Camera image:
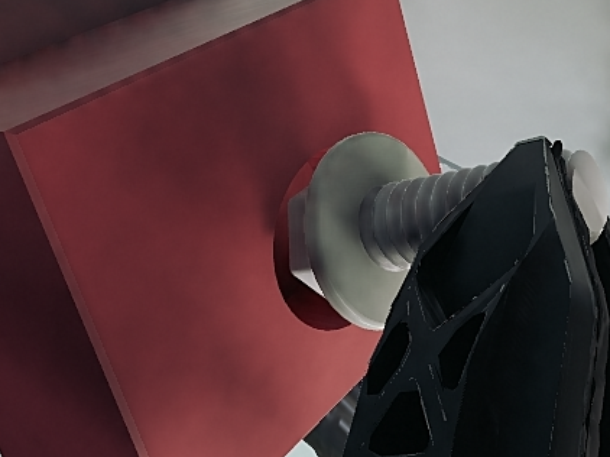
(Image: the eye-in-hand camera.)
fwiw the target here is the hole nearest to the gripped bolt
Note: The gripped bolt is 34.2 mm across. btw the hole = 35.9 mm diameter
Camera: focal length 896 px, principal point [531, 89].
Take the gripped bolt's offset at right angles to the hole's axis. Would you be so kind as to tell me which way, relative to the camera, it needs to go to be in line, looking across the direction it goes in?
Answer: Away from the camera

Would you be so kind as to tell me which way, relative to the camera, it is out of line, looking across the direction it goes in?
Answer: Toward the camera

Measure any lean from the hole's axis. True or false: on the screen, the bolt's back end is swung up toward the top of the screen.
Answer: True

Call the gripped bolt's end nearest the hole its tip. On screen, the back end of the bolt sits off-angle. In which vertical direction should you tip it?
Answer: Down
